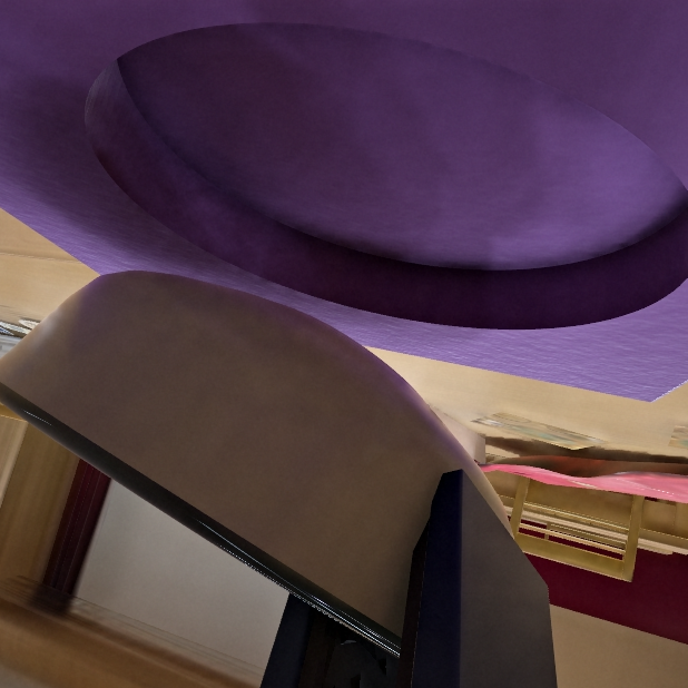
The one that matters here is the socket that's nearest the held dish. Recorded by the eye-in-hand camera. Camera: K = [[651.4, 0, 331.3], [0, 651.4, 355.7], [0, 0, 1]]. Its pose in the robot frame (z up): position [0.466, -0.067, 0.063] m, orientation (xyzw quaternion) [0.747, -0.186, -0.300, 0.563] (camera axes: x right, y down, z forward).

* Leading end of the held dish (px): (328, 371)
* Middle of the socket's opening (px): (377, 234)
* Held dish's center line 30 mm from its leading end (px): (237, 515)
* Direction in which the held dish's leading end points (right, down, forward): [0.51, -0.81, 0.29]
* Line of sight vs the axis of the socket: 68.1°
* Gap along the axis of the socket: 17 mm
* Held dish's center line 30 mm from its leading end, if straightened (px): (287, 535)
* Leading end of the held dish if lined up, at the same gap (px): (350, 344)
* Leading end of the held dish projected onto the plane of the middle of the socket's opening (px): (350, 284)

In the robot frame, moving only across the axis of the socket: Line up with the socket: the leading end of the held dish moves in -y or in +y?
+y

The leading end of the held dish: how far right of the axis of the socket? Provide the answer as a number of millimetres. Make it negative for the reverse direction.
-2

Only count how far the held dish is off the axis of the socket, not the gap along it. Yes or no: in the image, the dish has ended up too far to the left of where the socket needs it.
Yes

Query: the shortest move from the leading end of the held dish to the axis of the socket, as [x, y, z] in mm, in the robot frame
[19.5, 18.7, 0.0]

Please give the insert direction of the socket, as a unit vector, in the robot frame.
[0.00, 0.00, -1.00]

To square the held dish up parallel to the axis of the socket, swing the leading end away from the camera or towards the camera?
Towards

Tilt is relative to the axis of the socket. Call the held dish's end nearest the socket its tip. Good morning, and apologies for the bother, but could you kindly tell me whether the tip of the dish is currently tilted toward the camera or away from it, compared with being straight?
Away

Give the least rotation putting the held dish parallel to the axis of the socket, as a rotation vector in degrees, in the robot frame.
[17, 9, 0]

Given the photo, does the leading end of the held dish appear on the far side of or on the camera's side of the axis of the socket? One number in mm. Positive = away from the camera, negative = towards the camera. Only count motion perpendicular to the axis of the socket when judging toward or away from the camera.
+27

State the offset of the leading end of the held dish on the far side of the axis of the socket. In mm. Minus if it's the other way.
+27
